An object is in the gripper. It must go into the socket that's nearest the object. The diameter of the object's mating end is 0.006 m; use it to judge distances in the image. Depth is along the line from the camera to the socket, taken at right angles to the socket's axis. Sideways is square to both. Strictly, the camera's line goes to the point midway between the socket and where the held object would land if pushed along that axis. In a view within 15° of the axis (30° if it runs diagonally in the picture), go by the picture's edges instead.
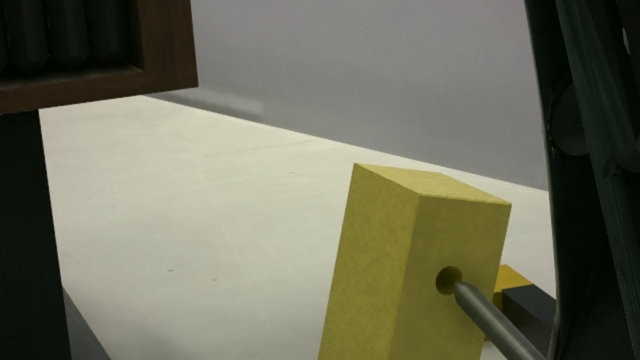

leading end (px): [458, 285]
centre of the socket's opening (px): [449, 280]
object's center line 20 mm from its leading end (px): [498, 328]
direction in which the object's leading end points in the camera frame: [-0.33, -0.39, 0.86]
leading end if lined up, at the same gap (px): [457, 285]
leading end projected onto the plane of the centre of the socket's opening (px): [449, 281]

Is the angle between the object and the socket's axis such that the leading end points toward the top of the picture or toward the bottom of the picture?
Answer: up

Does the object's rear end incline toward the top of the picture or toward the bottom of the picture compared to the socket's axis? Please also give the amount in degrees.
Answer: 11° down

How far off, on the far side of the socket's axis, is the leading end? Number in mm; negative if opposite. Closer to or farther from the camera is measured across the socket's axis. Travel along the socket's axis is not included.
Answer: 0
